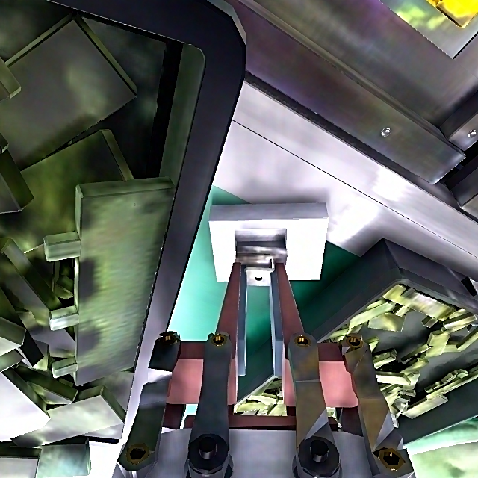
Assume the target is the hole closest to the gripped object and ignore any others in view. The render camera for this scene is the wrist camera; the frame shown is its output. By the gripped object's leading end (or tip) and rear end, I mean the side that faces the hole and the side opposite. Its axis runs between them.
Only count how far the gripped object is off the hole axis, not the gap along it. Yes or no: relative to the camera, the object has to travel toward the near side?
Yes
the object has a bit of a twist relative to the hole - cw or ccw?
cw
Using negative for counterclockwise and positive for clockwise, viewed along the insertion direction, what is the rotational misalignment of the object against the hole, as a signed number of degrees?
+5°
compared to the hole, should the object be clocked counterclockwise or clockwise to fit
counterclockwise
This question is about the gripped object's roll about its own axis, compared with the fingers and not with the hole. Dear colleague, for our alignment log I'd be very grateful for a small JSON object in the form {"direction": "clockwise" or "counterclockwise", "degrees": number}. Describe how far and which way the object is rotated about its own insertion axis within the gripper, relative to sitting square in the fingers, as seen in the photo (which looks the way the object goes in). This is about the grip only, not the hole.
{"direction": "clockwise", "degrees": 4}
